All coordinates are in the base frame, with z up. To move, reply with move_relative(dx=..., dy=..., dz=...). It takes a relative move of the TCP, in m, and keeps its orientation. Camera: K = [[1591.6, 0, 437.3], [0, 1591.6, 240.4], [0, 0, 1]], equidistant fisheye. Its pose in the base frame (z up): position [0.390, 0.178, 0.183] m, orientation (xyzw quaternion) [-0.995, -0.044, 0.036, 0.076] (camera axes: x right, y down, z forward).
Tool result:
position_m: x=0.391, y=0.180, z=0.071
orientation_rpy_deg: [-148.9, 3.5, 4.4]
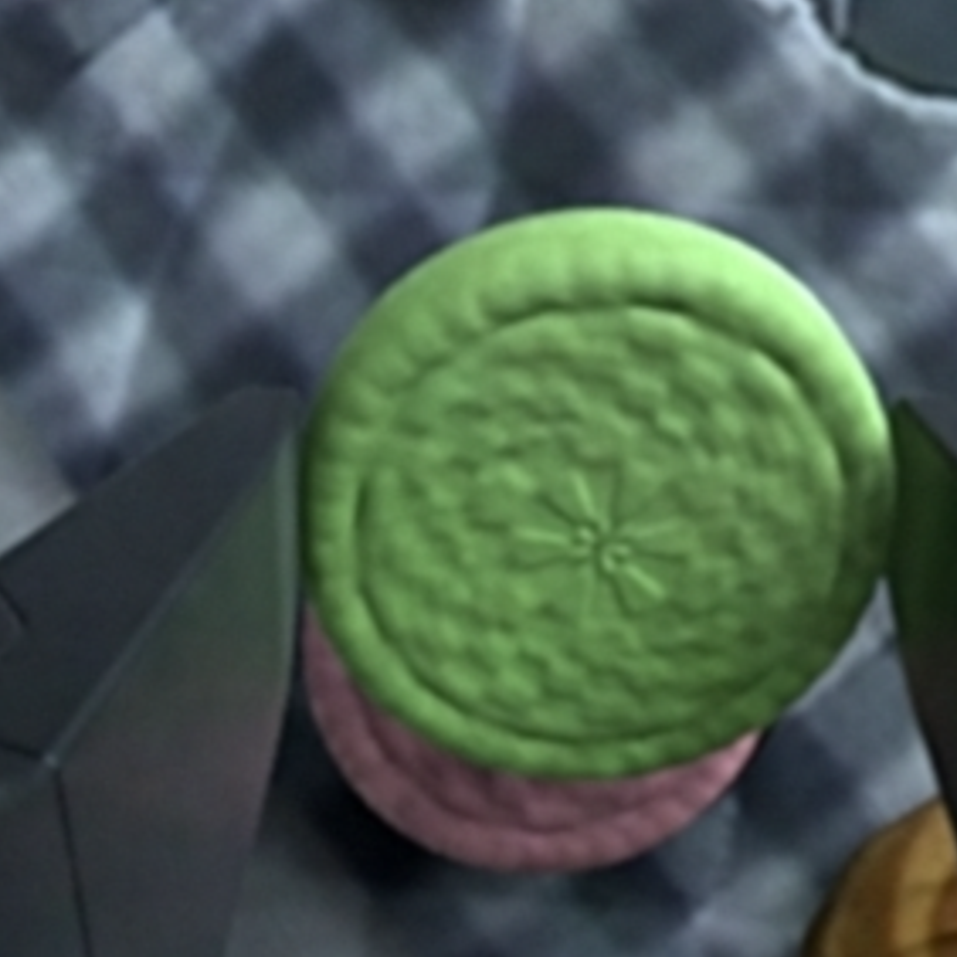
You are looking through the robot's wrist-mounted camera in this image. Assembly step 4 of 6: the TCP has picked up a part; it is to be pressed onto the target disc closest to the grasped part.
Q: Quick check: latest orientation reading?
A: [-148.9, 3.5, 4.4]

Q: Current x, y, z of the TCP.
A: x=0.391, y=0.180, z=0.071
